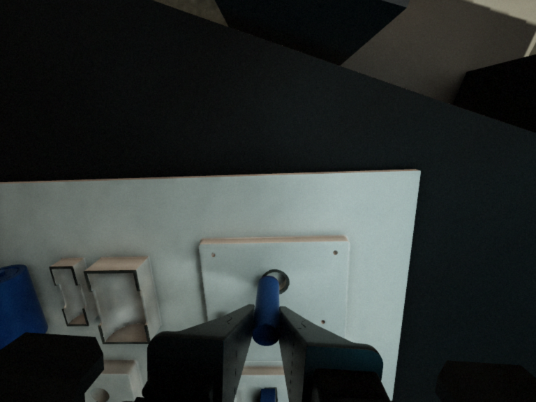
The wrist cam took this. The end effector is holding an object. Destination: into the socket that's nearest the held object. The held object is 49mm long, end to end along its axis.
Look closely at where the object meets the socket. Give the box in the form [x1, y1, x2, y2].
[240, 250, 340, 350]
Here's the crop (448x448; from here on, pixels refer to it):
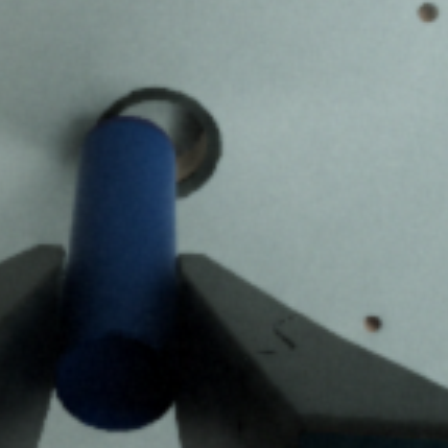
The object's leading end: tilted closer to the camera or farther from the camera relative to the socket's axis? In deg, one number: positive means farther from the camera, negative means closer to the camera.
0
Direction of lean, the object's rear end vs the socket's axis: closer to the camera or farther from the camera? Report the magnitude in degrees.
0 deg
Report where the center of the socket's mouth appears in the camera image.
[156, 145]
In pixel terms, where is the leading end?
[127, 156]
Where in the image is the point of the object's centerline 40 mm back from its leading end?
[117, 331]
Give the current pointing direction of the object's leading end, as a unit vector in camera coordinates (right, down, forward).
[0.03, -0.29, 0.96]
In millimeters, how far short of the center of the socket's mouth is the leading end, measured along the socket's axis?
5.3 mm
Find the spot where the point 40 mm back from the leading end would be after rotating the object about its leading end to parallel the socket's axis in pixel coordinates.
[117, 330]
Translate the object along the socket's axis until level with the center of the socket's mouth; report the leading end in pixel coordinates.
[128, 137]
